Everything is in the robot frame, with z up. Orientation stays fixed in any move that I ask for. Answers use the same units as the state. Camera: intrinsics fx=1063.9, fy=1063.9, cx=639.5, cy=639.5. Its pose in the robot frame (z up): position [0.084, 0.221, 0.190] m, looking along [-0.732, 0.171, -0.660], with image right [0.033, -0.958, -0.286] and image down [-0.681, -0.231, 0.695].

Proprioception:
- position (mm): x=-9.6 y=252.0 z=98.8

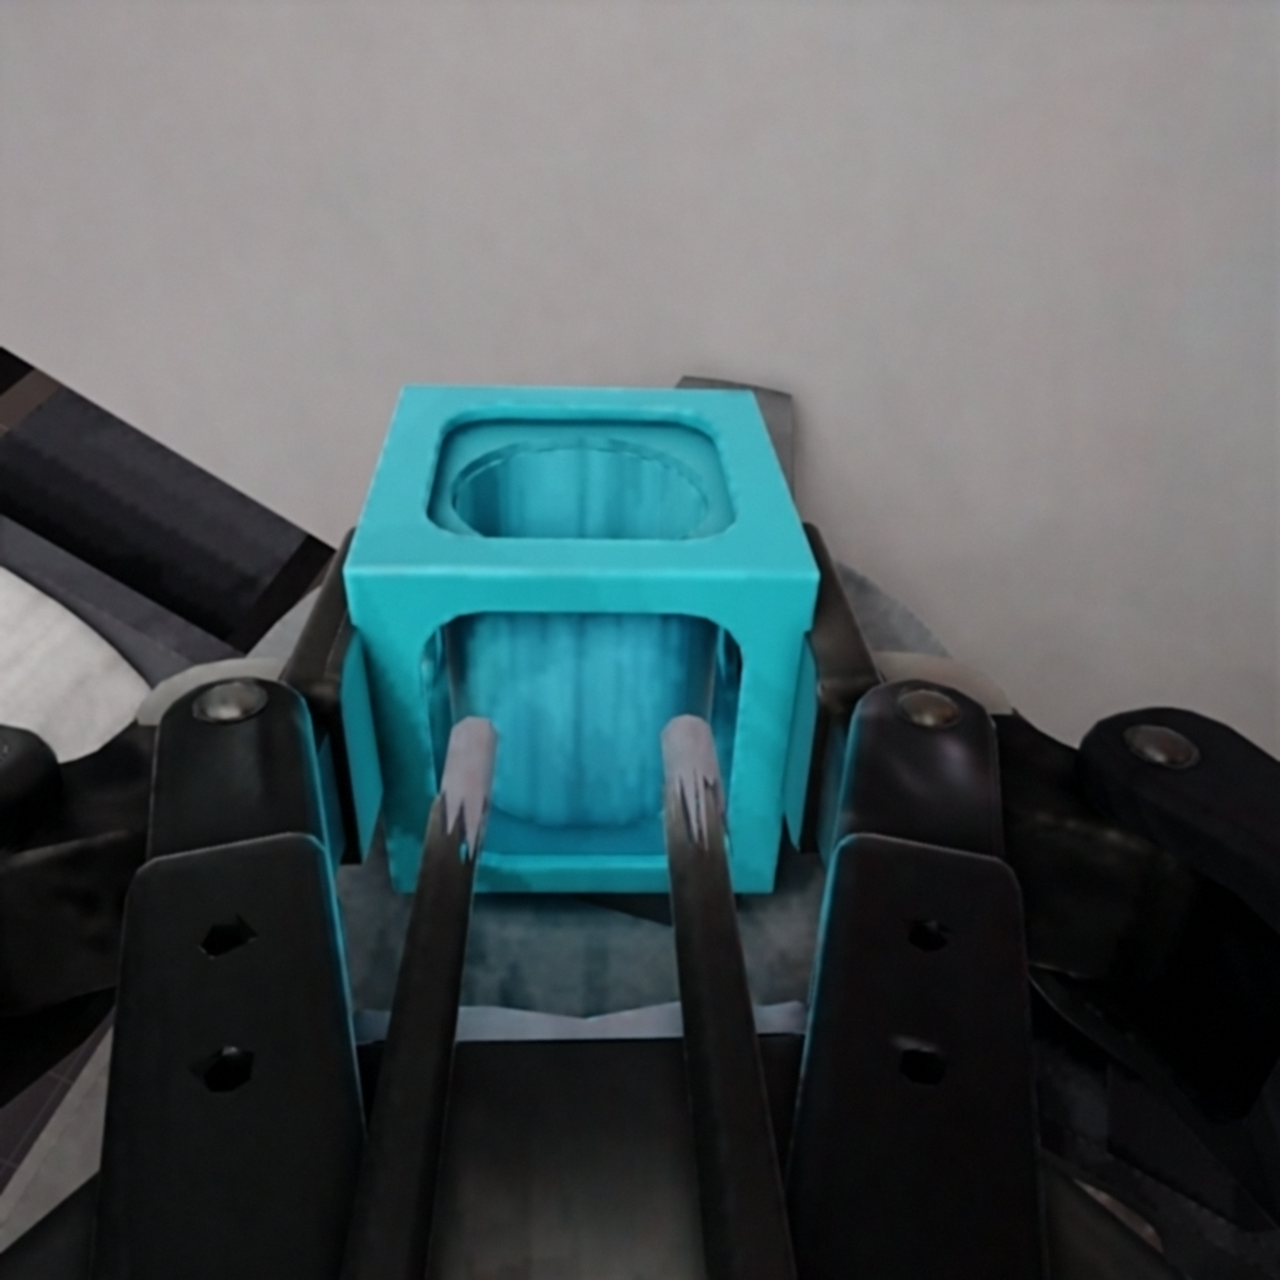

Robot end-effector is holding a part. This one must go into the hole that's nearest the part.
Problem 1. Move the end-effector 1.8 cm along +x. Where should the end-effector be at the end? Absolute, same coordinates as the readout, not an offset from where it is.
x=8.4 y=252.0 z=98.8
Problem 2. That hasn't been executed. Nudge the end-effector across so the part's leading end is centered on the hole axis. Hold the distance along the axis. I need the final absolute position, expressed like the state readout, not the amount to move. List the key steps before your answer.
Now at x=-9.6 y=252.0 z=98.8
Move by x=0.0 y=-0.9 z=-8.2
x: -9.6 + 0.0 = -9.6
y: 252.0 - 0.9 = 251.1
z: 98.8 - 8.2 = 90.6
=> x=-9.6 y=251.1 z=90.6
